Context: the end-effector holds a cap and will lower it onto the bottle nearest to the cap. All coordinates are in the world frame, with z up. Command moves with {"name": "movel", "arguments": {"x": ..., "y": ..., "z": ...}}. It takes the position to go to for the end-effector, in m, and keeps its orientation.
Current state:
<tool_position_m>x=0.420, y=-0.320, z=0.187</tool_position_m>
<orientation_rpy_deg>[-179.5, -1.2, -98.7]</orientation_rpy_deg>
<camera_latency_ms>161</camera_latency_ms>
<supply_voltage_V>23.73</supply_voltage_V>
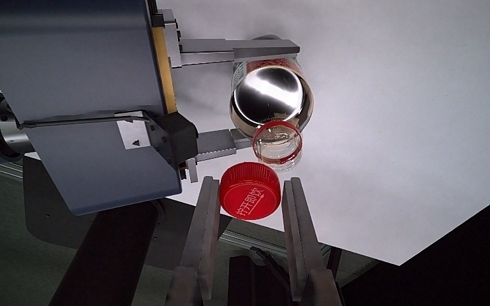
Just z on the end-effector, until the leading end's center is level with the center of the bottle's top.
{"name": "movel", "arguments": {"x": 0.420, "y": -0.320, "z": 0.164}}

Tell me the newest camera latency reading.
161 ms
